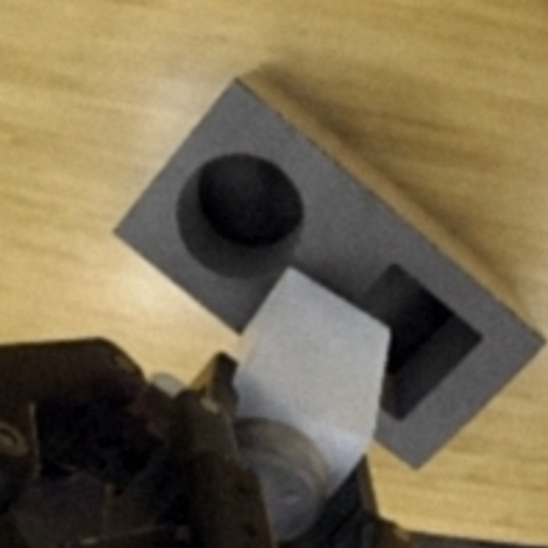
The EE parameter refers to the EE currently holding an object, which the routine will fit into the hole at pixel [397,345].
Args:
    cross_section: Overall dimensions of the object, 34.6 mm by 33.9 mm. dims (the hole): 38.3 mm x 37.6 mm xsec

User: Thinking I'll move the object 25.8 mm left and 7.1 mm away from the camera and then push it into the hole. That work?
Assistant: No. That move goes the wrong way. Tilt the object's tail end 8° right and 9° toward the camera, pivoting on its leading end. Roll it 8° clockwise, as seen from its tail end. Shift the object 25.8 mm right and 7.1 mm away from the camera. Then push it straight in.

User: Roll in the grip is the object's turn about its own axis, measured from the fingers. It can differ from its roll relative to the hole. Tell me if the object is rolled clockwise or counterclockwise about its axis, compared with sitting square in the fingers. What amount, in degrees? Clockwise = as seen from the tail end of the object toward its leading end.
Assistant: Counterclockwise, 7°

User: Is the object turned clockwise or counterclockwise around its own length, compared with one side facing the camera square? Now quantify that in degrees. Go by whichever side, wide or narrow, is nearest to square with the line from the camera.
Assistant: Clockwise, 16°

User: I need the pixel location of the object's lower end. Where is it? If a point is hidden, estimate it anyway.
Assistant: (309, 339)

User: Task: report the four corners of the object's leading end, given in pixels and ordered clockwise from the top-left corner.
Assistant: (289, 265), (391, 328), (326, 407), (231, 349)

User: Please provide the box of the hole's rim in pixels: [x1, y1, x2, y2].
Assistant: [308, 261, 485, 423]

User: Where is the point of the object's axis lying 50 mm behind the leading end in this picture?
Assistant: (272, 449)

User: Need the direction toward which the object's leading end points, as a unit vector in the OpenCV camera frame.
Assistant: [0.23, -0.33, 0.92]

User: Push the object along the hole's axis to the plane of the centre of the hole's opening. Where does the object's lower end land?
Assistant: (310, 327)
